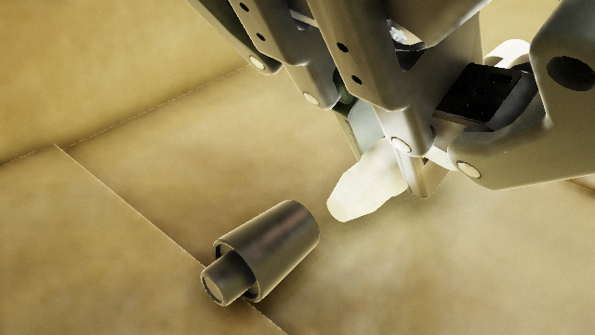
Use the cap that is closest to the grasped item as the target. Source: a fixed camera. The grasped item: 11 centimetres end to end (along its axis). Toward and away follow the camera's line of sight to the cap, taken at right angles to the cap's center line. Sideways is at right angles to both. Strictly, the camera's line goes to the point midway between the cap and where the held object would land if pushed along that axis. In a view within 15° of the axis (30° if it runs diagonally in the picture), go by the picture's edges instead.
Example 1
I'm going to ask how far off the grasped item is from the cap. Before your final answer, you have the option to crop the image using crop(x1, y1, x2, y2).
crop(240, 100, 440, 300)
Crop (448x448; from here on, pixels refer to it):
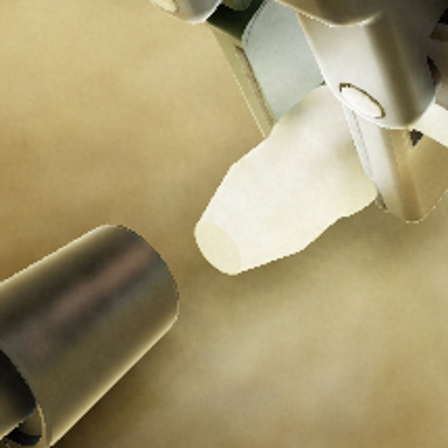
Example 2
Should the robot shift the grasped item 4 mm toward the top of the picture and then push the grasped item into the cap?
No. Swing the grasped item's rear end 4 degrees away from the viewer, pivoting on its leading end. Then make that move, and push it straight in.
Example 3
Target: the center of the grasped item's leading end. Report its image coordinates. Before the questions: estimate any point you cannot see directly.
(218, 248)
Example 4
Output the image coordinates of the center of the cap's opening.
(132, 277)
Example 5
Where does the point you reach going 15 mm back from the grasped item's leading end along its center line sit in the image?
(291, 187)
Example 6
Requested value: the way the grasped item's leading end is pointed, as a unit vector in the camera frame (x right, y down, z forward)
[-0.70, 0.50, -0.51]
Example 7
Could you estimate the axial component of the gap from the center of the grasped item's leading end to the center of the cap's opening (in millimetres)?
13
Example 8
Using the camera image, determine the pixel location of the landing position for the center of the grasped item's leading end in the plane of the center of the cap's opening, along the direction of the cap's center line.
(151, 301)
